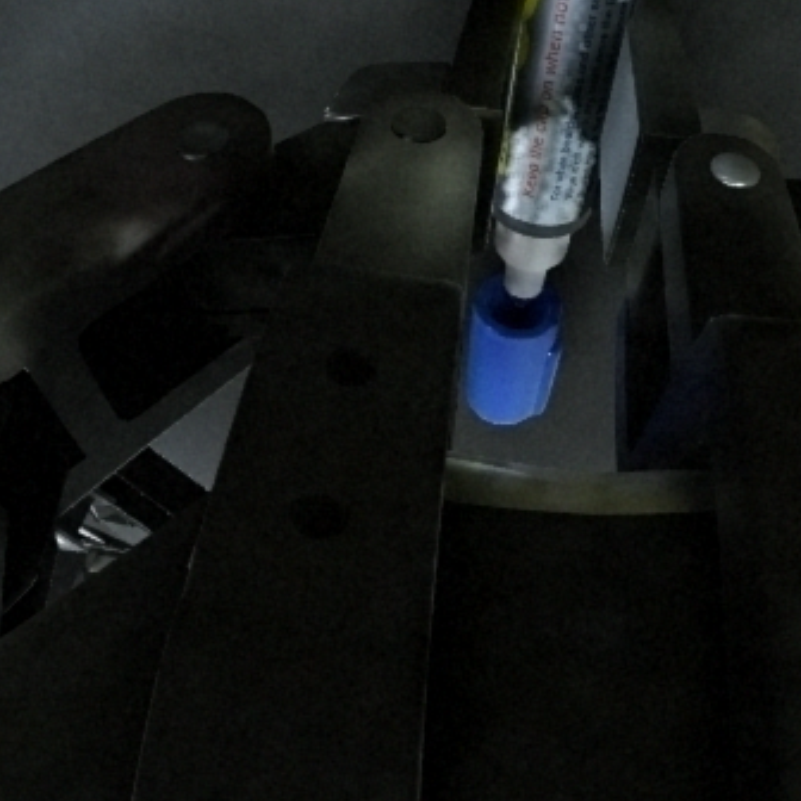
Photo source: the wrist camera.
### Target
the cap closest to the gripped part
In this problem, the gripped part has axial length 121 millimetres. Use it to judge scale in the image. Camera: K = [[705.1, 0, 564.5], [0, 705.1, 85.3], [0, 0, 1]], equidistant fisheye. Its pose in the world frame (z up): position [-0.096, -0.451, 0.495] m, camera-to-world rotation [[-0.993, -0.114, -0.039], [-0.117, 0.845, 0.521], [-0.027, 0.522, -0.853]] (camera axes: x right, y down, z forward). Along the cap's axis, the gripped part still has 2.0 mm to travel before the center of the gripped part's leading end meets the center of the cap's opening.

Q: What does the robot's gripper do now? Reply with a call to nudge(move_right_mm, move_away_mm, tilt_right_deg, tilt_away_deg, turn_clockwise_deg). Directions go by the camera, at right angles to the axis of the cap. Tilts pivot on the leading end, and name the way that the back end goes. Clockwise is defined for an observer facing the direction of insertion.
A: nudge(-0.3, 2.0, 0, 0, 0)
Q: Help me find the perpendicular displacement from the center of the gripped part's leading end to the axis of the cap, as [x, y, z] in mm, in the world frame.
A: [0.2, 0.0, -2.0]
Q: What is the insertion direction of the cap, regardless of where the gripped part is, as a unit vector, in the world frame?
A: [0.03, 1.00, 0.00]
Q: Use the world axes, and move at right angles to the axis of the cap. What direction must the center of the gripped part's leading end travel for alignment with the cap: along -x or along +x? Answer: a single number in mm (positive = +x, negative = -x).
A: 0
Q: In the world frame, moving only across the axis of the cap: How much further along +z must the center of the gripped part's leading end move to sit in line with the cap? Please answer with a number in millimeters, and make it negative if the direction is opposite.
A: -2
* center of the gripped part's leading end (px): [519, 304]
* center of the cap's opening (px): [517, 303]
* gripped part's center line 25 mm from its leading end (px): [536, 212]
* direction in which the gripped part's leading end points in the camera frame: [-0.16, 0.83, 0.53]
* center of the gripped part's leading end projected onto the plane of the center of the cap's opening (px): [518, 311]
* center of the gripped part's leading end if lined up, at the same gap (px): [518, 297]
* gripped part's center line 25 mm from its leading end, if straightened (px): [535, 211]
